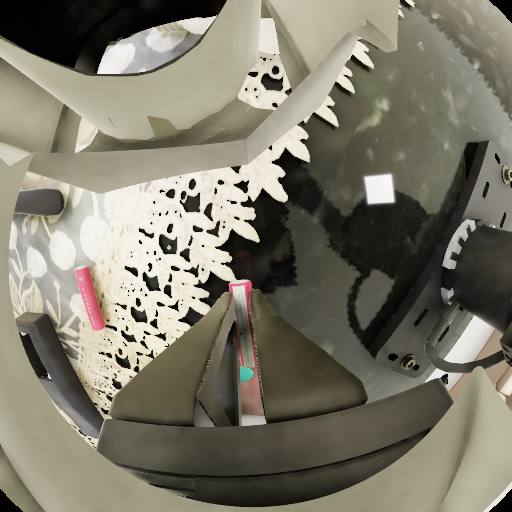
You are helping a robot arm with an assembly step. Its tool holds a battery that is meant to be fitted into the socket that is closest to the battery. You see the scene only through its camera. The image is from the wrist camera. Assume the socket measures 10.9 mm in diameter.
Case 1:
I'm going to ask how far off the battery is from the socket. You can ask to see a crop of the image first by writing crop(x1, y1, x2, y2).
crop(200, 290, 300, 390)
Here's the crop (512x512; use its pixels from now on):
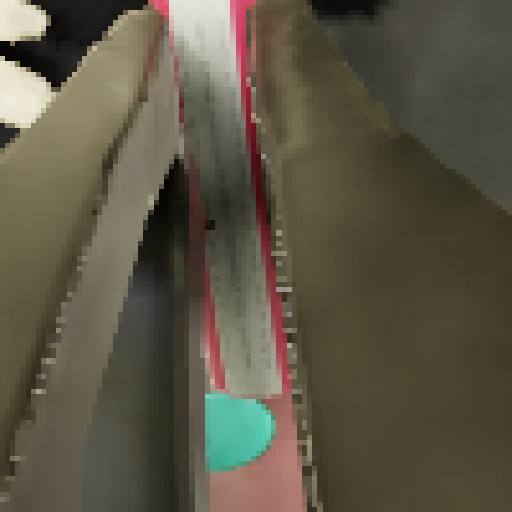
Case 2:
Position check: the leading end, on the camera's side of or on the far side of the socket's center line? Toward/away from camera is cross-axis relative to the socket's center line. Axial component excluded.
far side
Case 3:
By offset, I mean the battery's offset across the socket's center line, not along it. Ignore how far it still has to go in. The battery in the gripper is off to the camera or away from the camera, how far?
Away from the camera, 4 mm.
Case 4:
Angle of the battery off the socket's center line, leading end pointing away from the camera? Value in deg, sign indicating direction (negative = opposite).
-10
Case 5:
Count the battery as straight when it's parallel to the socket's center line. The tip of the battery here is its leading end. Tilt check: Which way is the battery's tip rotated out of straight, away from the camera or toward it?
The tip is rotated 10° toward the camera.
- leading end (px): (263, 385)
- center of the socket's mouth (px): (217, 431)
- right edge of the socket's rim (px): (272, 422)
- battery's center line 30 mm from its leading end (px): (223, 107)
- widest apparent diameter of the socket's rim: 112 px
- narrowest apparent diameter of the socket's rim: 73 px
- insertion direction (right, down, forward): [0.10, 0.96, 0.26]
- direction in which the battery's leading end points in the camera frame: [0.12, 0.99, 0.08]
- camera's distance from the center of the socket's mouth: 12.4 cm
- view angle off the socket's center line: 47 deg
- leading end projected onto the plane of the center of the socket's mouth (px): (265, 398)
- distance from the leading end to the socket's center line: 0.006 m
